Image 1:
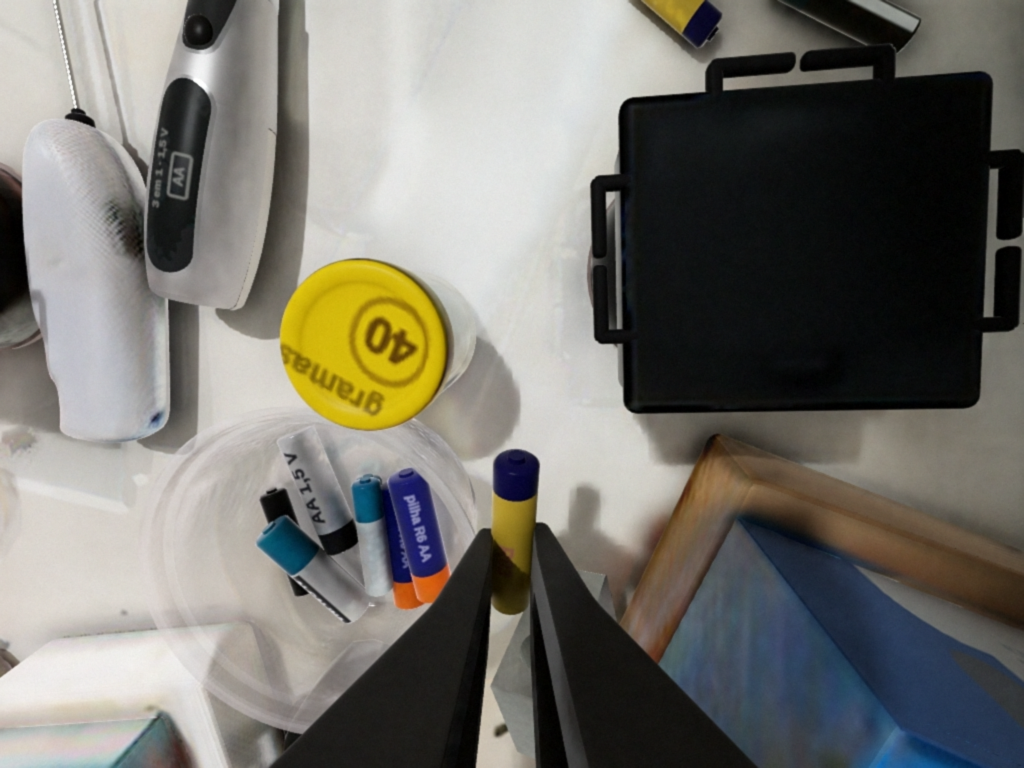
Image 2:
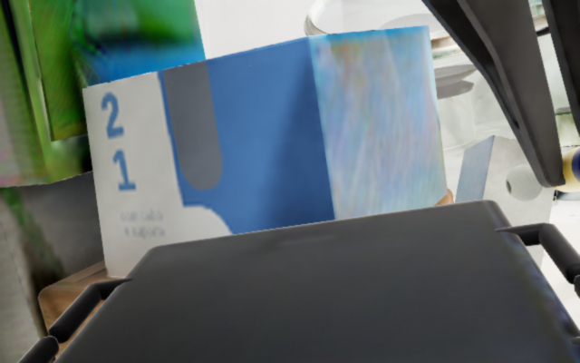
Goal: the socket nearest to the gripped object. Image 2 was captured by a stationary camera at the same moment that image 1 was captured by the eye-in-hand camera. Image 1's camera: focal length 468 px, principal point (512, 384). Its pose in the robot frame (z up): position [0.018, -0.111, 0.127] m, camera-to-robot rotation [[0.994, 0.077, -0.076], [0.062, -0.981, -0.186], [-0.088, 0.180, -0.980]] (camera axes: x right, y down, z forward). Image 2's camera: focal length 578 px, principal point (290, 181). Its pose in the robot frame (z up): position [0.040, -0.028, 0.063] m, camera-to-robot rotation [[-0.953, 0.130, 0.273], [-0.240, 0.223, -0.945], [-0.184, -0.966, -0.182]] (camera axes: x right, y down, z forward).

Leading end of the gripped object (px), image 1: (510, 599)
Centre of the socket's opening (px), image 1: (539, 649)
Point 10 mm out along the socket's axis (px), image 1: (531, 624)
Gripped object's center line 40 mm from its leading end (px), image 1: (516, 463)
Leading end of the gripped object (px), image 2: (566, 173)
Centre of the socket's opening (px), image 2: (524, 182)
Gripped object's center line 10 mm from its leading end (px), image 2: (574, 171)
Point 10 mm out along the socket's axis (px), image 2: (538, 179)
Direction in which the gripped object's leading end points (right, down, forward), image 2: [0.28, 0.03, 0.96]
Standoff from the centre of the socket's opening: 20 mm
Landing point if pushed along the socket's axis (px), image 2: (534, 180)
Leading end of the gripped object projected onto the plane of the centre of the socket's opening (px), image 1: (528, 651)

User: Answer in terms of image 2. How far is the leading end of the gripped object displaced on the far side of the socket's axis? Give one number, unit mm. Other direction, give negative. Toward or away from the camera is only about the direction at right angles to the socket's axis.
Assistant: 3

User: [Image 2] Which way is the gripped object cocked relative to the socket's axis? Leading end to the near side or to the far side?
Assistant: Far side

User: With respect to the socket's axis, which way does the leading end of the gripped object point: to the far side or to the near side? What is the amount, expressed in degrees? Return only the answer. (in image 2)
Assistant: Far side, 15°
